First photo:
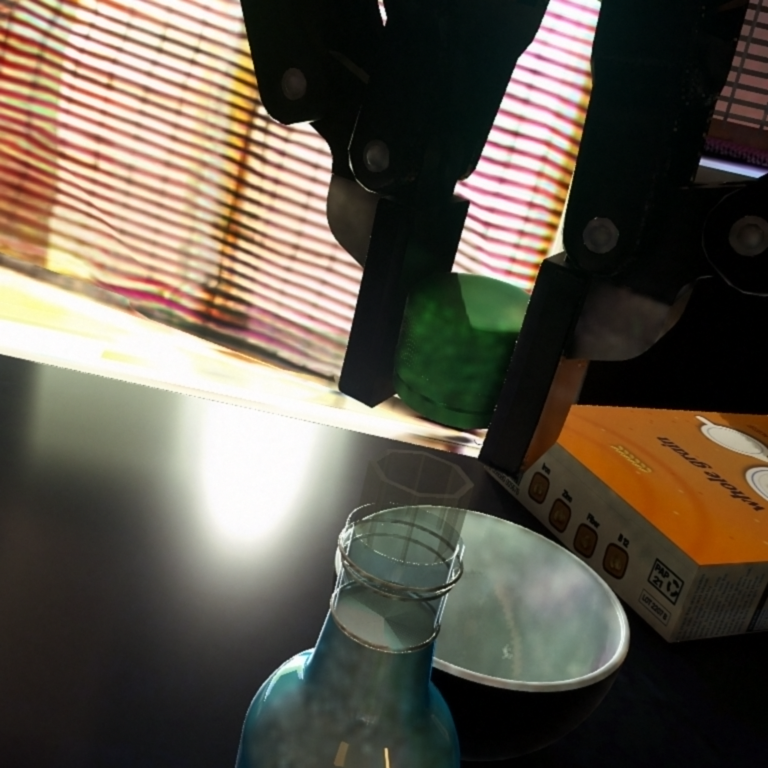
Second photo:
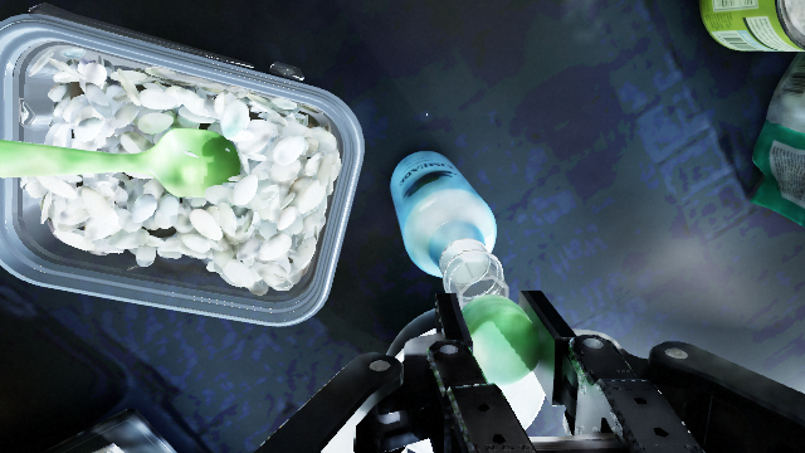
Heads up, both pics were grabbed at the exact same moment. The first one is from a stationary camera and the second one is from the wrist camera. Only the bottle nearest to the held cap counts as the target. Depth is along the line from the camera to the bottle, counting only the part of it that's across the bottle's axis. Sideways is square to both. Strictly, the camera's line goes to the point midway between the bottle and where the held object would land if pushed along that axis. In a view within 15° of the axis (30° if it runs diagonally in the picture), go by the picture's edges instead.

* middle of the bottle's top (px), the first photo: (421, 472)
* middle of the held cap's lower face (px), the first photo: (458, 390)
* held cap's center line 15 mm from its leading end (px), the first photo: (475, 319)
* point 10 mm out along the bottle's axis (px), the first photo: (433, 425)
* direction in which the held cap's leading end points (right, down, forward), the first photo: [-0.16, 0.84, 0.53]
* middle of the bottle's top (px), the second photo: (484, 299)
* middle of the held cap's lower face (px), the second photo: (490, 328)
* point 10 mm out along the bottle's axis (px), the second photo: (491, 313)
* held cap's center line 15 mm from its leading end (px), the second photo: (500, 346)
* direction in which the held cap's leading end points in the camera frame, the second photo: [-0.02, -0.15, 0.99]
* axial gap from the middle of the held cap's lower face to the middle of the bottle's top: 18 mm
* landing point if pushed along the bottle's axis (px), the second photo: (477, 302)
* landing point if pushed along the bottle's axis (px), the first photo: (435, 475)
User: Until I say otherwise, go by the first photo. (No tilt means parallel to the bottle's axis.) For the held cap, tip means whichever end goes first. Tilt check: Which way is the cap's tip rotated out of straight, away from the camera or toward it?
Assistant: The tip is rotated 13° away from the camera.
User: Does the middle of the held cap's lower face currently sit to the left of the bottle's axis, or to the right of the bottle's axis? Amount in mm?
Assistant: right, 3 mm
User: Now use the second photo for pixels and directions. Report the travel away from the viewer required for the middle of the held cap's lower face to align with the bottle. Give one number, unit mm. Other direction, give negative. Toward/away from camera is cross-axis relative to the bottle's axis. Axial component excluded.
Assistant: 0
